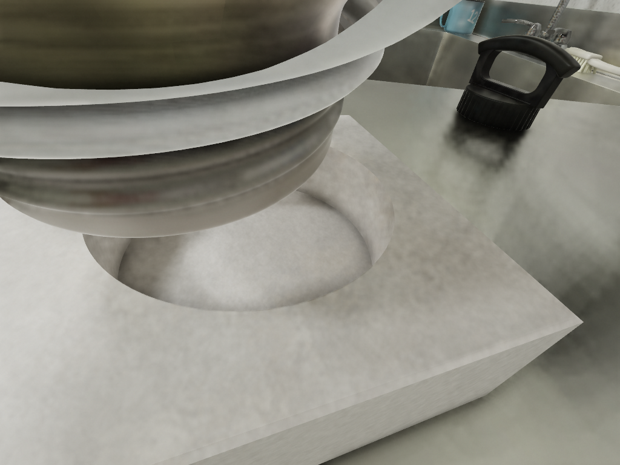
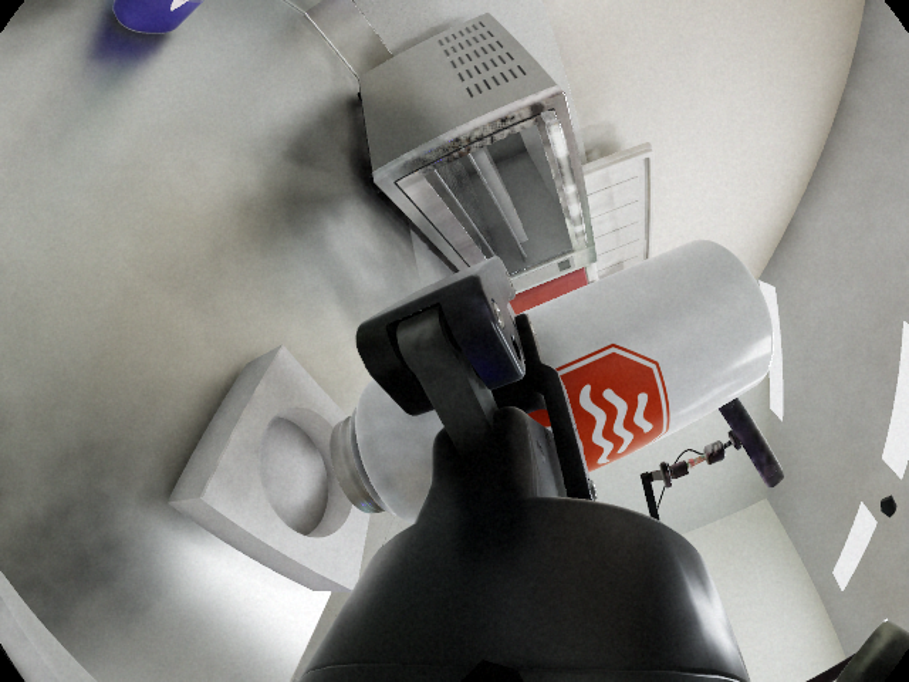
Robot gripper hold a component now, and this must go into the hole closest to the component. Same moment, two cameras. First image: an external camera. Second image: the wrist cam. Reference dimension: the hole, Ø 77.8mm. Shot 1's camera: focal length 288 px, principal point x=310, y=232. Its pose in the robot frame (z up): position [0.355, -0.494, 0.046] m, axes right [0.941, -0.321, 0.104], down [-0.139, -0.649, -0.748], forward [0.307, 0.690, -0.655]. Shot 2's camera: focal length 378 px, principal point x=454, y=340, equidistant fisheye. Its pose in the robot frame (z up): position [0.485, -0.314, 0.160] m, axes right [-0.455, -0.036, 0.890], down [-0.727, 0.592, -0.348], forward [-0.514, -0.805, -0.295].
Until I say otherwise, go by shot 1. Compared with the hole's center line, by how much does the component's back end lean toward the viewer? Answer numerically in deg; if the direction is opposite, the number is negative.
10
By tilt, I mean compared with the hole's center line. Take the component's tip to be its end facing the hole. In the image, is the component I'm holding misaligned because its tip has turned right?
Yes
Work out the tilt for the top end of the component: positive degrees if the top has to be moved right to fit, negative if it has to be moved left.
+4°
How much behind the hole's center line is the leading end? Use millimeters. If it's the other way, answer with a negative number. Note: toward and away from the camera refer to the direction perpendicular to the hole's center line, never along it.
-9
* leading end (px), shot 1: x=181, y=118
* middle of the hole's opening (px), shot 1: x=252, y=188
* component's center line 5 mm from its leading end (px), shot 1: x=173, y=91
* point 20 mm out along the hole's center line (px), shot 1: x=250, y=113
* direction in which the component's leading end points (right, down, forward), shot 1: [-0.09, 0.62, 0.78]
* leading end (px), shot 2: x=358, y=466
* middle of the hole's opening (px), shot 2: x=311, y=471
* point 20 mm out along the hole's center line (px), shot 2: x=336, y=465
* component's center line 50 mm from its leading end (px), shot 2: x=436, y=439
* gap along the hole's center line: 22 mm
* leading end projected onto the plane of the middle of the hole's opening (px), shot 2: x=330, y=473
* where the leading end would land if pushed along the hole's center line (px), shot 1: x=198, y=212
